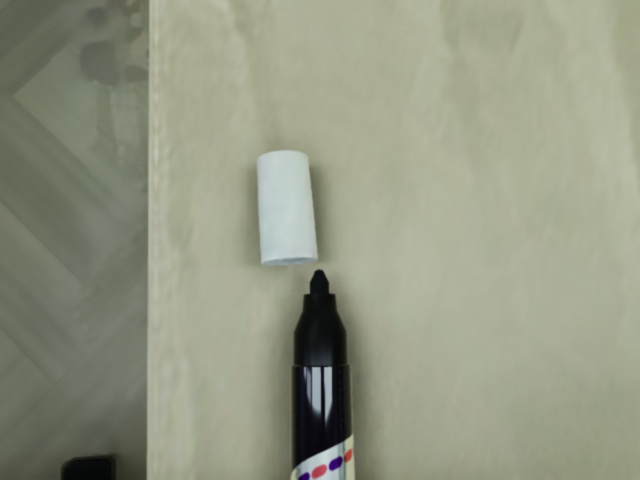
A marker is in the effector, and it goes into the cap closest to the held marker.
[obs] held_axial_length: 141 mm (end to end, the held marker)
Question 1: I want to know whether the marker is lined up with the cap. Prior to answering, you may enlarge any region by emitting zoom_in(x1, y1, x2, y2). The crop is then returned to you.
zoom_in(230, 240, 400, 410)
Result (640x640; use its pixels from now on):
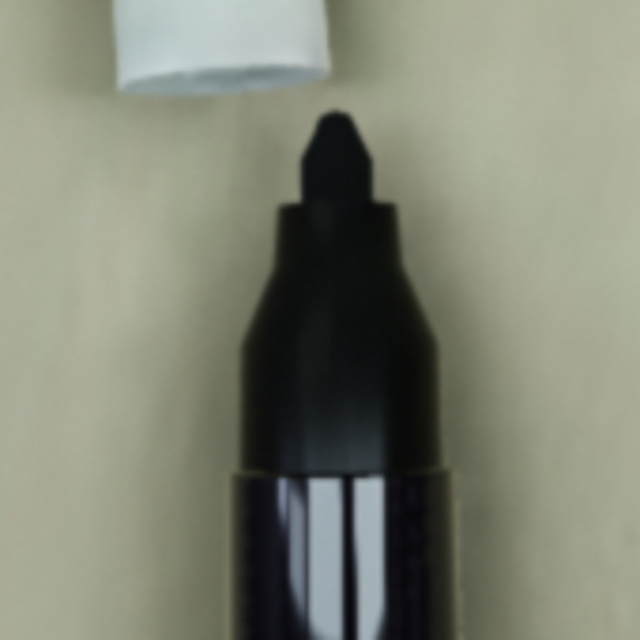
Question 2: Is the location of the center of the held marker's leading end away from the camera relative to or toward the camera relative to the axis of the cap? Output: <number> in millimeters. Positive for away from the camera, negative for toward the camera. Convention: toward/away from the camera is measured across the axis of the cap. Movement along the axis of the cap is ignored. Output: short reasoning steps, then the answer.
Leading end at [335, 109], cap at [224, 80]
Gap along the axis ≈ 2.8 mm
Pushed straight in, it lands at [332, 68]
Its miss has a component of 4.5 px toward the camera
Scale that way ≈ 1.89 px/mm
Offset = 4.5 / 1.89 = 2.4 mm
So: -2.4
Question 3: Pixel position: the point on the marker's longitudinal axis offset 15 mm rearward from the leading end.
[339, 338]
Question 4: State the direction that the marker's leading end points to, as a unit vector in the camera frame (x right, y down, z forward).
[-0.02, -0.98, 0.19]
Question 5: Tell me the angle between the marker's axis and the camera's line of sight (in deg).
82
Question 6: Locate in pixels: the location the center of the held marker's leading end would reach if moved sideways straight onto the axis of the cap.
[227, 121]
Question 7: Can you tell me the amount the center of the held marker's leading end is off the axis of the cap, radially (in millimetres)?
7.7
